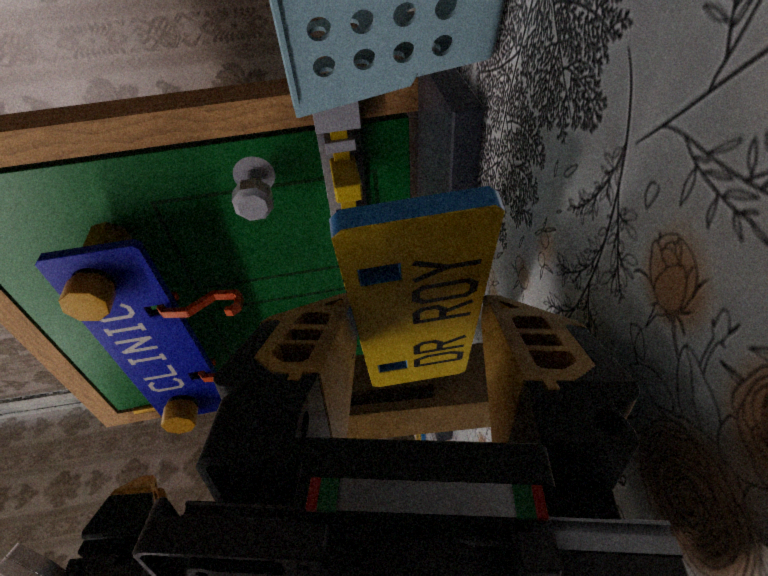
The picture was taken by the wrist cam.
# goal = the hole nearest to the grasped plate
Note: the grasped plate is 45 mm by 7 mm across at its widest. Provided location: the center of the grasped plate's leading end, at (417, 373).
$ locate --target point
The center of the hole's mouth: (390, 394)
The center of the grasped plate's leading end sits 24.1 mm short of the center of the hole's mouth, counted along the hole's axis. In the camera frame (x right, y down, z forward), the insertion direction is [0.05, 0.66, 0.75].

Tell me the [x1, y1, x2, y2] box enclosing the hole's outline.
[346, 383, 435, 406]
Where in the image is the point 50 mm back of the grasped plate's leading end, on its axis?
(417, 330)
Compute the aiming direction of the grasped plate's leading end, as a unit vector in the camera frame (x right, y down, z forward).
[0.07, 0.50, 0.86]
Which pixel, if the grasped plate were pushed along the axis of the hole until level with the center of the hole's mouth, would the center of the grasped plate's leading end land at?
(417, 398)
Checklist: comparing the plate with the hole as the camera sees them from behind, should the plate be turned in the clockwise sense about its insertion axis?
Yes
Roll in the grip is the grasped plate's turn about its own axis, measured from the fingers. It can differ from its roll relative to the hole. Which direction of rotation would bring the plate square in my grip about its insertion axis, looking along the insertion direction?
Clockwise
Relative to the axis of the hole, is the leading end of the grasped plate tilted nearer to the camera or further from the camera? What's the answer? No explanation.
Further
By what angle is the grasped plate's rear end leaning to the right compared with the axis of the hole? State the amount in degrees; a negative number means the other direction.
-1
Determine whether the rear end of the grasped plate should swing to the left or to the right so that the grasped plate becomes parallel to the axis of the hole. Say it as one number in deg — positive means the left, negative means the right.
-1
